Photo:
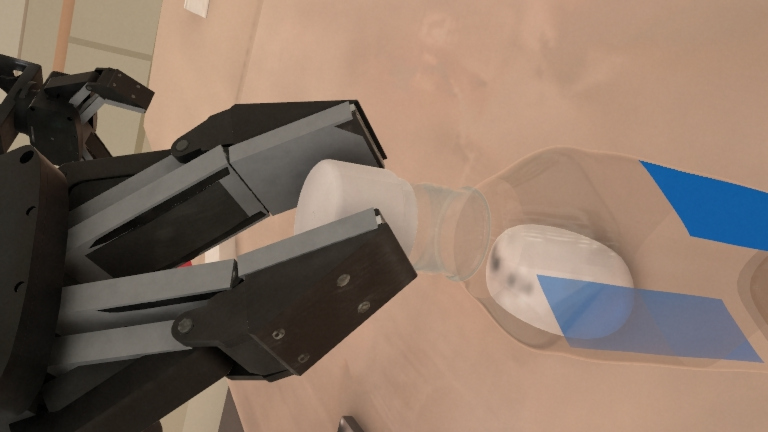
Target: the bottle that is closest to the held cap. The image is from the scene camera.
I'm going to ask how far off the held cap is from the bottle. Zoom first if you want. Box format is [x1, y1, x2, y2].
[280, 160, 510, 390]
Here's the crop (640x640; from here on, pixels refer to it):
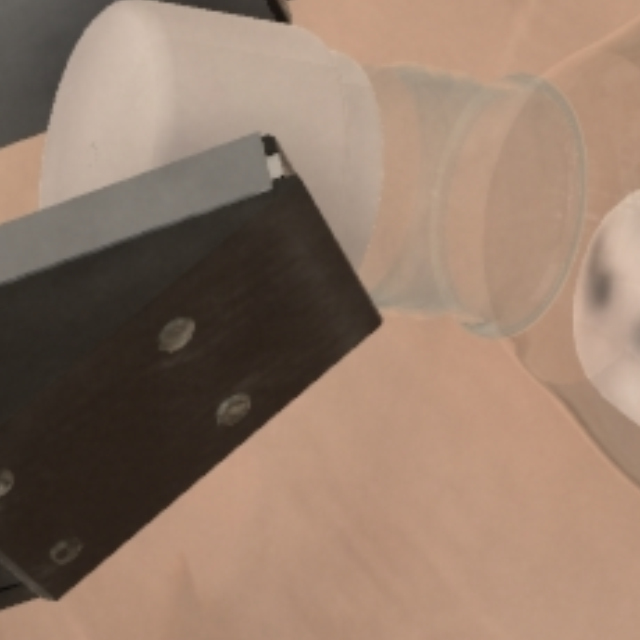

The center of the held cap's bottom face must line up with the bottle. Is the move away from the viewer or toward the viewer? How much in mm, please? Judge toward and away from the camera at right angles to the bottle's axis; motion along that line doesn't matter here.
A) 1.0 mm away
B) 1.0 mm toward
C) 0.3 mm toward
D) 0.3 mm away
A

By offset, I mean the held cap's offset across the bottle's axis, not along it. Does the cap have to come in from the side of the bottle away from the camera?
No

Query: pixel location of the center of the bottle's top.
[375, 184]

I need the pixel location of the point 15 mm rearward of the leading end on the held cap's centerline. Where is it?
[181, 169]

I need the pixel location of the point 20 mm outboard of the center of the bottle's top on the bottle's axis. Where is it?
[203, 157]

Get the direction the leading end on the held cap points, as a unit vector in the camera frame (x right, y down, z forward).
[0.88, 0.15, 0.44]

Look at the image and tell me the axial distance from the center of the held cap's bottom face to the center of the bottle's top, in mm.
7.6

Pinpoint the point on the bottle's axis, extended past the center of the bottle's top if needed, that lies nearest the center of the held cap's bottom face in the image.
[311, 174]

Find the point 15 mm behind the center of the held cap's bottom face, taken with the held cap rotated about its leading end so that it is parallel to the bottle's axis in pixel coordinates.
[180, 169]

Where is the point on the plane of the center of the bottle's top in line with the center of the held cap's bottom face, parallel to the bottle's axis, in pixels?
[377, 200]
